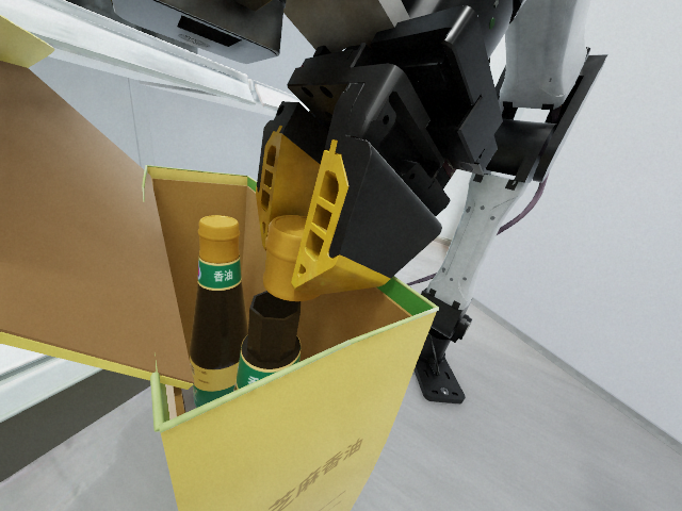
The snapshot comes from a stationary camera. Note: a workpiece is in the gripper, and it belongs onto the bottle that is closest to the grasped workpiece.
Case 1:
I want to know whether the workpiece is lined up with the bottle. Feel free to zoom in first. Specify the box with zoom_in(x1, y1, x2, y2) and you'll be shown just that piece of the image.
zoom_in(180, 200, 350, 370)
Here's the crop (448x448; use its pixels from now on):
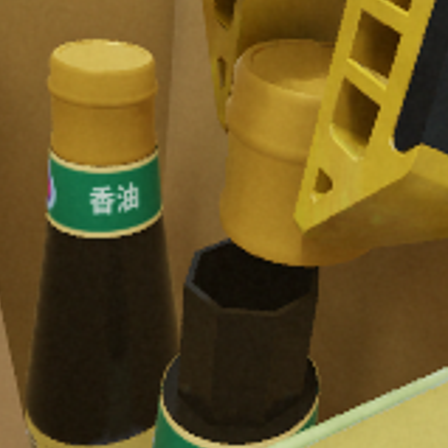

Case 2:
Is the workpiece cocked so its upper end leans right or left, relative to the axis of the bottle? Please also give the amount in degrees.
0°

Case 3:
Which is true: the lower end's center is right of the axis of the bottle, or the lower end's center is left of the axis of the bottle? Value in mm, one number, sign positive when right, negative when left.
+8

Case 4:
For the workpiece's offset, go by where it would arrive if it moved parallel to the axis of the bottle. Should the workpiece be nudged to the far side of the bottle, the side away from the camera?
No

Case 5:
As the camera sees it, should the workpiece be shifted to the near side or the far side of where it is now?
the near side

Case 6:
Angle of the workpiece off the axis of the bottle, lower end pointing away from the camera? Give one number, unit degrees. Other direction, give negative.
+1

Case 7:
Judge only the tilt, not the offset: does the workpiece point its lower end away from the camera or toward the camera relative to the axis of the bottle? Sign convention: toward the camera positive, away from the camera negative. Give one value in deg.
-1
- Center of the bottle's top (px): (256, 272)
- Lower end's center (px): (303, 216)
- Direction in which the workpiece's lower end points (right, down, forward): [-0.19, 0.88, 0.43]
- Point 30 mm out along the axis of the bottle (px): (268, 144)
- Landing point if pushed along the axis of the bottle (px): (297, 262)
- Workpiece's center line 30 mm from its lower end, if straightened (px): (320, 84)
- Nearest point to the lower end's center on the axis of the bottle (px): (260, 224)
